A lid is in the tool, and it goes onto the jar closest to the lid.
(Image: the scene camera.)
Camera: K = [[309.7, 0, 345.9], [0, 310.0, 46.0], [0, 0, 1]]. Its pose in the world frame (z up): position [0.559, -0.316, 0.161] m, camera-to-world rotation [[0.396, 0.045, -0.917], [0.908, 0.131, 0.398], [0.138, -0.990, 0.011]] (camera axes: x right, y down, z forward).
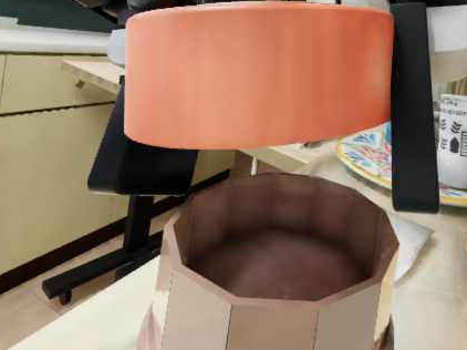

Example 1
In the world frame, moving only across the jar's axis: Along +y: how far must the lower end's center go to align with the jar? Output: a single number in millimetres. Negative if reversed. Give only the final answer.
6
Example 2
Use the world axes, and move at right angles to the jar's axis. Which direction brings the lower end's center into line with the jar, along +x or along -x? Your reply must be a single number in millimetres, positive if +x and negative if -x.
2
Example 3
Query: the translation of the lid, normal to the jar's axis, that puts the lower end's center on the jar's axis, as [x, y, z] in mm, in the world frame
[1.9, 5.7, 0.0]
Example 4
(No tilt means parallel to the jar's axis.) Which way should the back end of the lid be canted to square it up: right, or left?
It should be canted right.
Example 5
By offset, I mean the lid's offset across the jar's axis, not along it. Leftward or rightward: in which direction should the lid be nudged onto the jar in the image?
Rightward
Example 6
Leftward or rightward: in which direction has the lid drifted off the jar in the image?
Leftward
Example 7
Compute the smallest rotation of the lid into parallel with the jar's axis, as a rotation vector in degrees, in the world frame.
[-9, 4, 0]
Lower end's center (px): (276,109)
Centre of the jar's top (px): (289,217)
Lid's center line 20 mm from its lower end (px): (273,19)
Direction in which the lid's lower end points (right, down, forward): [0.04, 1.00, -0.01]
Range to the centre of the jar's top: 8.0 cm
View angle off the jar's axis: 61°
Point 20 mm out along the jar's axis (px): (301,128)
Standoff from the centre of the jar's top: 24 mm
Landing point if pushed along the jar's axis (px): (261,215)
